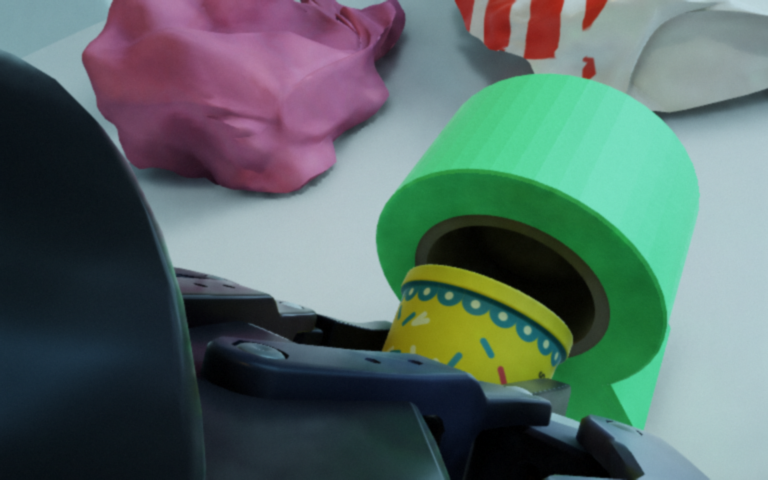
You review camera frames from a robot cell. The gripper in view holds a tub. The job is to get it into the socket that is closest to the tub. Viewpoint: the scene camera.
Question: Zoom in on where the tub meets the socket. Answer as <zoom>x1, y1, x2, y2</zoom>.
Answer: <zoom>300, 140, 640, 480</zoom>
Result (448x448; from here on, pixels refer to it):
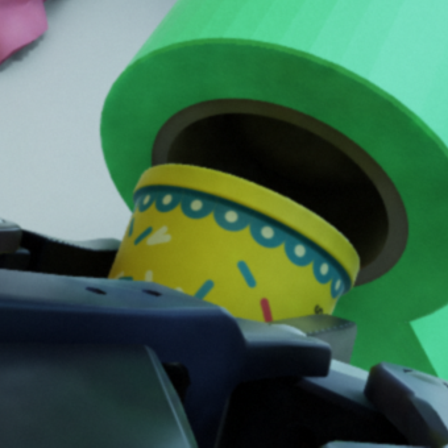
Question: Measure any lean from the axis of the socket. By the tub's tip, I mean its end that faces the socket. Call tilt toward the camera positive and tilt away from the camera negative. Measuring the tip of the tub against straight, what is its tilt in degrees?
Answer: +17.9°
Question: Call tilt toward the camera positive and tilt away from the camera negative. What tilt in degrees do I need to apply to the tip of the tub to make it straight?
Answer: -17.9°
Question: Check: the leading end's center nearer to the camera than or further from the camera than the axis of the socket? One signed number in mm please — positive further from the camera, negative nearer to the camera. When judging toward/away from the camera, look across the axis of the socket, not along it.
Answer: -1
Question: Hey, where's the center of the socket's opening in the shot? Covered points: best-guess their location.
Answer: [270, 201]
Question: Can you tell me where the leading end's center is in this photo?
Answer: [246, 223]
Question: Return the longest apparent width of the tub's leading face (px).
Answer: 237
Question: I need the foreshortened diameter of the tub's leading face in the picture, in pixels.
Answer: 73
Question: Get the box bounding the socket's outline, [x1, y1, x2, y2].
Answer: [166, 113, 388, 278]
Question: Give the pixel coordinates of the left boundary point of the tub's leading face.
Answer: [140, 176]
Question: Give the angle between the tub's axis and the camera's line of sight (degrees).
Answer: 71.8
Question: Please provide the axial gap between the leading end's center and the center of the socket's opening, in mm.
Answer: 9
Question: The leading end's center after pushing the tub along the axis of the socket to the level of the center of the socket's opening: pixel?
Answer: [261, 193]
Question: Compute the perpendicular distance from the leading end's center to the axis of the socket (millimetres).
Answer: 3
